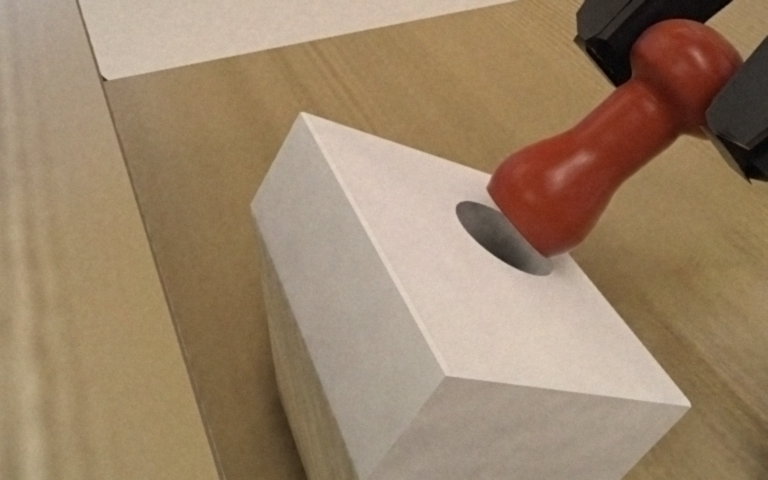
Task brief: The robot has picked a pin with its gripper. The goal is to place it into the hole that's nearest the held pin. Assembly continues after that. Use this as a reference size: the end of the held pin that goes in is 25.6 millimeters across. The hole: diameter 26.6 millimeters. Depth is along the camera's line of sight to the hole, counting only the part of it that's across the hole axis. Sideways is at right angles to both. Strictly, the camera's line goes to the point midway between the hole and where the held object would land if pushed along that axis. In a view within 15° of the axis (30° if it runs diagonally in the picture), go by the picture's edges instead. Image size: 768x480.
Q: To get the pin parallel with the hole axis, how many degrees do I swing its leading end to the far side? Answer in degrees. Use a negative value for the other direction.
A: +14

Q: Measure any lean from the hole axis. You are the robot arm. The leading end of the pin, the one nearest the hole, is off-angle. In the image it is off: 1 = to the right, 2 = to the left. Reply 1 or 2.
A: 2
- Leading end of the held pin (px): (515, 223)
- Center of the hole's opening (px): (504, 237)
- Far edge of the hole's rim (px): (515, 222)
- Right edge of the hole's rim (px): (552, 271)
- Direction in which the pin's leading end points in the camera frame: [-0.74, 0.64, 0.22]
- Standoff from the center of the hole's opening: 4.3 mm
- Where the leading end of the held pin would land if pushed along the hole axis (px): (505, 237)
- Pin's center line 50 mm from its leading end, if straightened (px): (655, 31)
